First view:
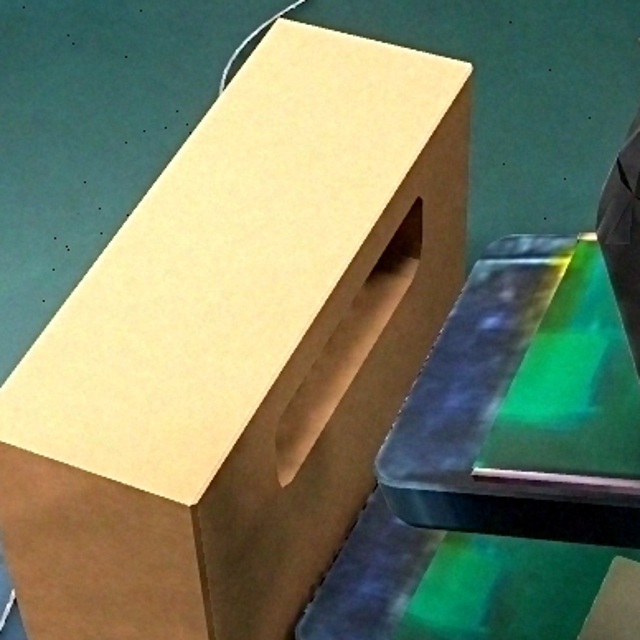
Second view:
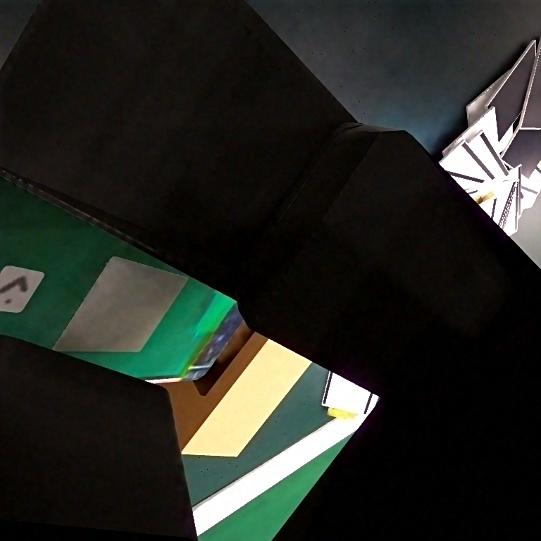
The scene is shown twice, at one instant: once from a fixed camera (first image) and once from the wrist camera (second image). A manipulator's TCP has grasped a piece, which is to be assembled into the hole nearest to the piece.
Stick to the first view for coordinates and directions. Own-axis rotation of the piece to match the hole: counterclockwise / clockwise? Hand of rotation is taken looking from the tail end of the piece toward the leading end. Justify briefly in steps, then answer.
Across its leading end, its midline runs from (376, 497) to (494, 264)
Matched to the hole, that would run from (375, 494) to (495, 267)
So it's rolled about 2° counterclockwise
=> Clockwise
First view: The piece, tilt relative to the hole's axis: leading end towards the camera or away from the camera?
Away
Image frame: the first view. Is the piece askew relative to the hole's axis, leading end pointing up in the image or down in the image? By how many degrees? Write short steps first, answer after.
Leading end at (438, 375)
30 mm back along its center line: (620, 384)
If it were straight, that would be at (622, 431)
The difference has a component of 44.1 px up in the image
At about 6.74 px/mm, that's 44.1 / 6.74 = 6.5 mm
Its tail end leans asin(6.5 / 30) = 13° that way, so its leading end points down in the image
=> 13° down
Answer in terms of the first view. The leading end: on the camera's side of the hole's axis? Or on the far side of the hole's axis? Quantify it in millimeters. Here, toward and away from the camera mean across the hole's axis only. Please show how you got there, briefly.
The first view: leading end at (438, 375), hole at (353, 339)
The second view: leading end at (231, 318), hole at (232, 337)
Let g be the gap along the axis, d the offset away from the first view's camera, and s the offset downward in the first view
s ≈ 1.6 mm
In the first view it looks 14.3 mm out along the axis: 0.95 g + 0.3 d = 14.3
In the second view it looks 3.3 mm out along the axis: 0.72 g + 0.66 d + 0.22 s = 3.3
Solving: g = 20.8 mm, d = -18.2 mm
=> 18.2 mm to the camera's side
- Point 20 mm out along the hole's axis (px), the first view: (463, 372)
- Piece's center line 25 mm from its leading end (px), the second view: (194, 311)
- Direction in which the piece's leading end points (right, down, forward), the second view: [0.43, 0.21, 0.88]
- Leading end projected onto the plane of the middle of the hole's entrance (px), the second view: (262, 331)
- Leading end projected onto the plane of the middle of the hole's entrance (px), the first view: (318, 339)
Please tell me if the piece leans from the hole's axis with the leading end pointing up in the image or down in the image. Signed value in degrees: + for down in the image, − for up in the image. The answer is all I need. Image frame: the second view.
-8
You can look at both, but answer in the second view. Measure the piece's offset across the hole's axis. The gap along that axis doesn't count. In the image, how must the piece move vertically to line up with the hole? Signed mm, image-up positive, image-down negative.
-7.9 mm
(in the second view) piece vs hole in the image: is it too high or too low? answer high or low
high
